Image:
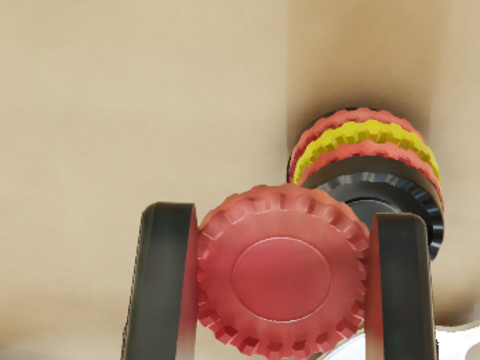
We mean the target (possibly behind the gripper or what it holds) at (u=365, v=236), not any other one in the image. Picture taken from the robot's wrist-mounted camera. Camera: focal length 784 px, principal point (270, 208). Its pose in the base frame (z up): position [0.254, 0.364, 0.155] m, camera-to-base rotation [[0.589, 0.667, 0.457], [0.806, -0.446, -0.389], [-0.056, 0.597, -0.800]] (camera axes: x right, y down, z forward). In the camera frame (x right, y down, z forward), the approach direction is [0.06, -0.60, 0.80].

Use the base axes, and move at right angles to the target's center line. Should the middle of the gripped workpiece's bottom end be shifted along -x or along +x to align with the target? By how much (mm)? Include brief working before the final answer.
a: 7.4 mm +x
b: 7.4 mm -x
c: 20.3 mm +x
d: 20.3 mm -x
Move right ≈ 15.4 mm, along [0.55, 0.83, 0.00]
Move farther from the camera ≈ 14.3 mm, along [0.83, -0.55, 0.00]
x: 15.4 × 0.55 + 14.3 × 0.83 = 20.3 mm
Final answer: c
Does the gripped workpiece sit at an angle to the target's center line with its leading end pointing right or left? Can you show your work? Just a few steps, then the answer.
Leading end at (282, 267)
10 mm back along its center line: (281, 300)
If it were straight, that would be at (279, 308)
The difference has a component of 2.3 px right
At about 6.35 px/mm, that's 2.3 / 6.35 = 0.4 mm
Its rear end leans asin(0.4 / 10) = 2° that way, so its leading end points left
Final answer: Left
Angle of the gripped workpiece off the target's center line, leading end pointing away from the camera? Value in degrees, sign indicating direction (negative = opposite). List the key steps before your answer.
Leading end at (282, 267)
10 mm back along its center line: (281, 300)
If it were straight, that would be at (279, 308)
The difference has a component of 7.6 px closer to the camera
At about 4.64 px/mm, that's 7.6 / 4.64 = 1.6 mm
Its rear end leans asin(1.6 / 10) = 9° that way, so its leading end points farther from the camera
Final answer: 9
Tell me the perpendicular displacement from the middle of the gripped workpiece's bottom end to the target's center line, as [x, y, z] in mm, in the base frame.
[20.4, 5.0, 0.0]
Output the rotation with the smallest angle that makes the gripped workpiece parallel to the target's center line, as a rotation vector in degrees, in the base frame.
[7, 7, 0]
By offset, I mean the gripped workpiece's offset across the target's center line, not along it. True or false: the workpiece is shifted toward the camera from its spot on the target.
True
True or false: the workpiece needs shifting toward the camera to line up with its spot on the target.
False
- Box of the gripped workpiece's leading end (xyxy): [187, 181, 376, 343]
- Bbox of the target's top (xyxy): [288, 171, 445, 293]
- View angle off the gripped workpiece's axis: 32 degrees
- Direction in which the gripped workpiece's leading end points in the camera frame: [0.03, -0.46, 0.89]
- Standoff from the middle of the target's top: 26.2 mm
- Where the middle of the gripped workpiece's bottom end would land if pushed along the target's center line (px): (287, 178)
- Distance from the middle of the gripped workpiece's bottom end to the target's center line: 21.0 mm
